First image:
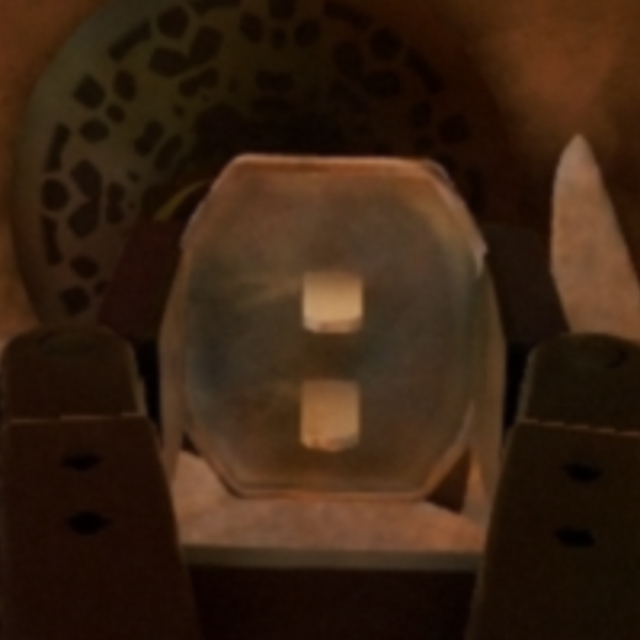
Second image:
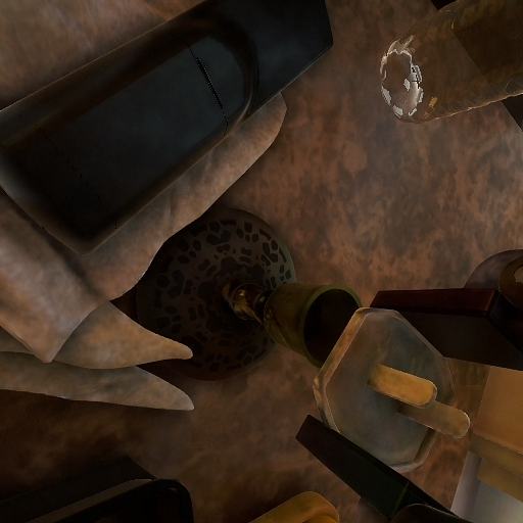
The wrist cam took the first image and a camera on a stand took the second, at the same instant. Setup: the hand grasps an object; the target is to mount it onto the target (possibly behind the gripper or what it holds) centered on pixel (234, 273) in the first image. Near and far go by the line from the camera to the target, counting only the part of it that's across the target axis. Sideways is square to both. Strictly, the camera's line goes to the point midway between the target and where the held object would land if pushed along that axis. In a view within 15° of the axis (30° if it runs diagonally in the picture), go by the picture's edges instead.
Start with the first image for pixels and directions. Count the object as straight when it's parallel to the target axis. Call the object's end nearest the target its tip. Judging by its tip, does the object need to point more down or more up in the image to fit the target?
down

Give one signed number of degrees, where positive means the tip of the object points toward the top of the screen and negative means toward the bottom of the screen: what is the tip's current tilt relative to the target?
8

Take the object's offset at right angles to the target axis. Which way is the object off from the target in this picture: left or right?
right

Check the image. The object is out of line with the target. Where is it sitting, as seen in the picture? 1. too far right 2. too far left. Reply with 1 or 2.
1

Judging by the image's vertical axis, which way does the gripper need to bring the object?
Up

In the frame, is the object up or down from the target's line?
It's down from the line in the frame.
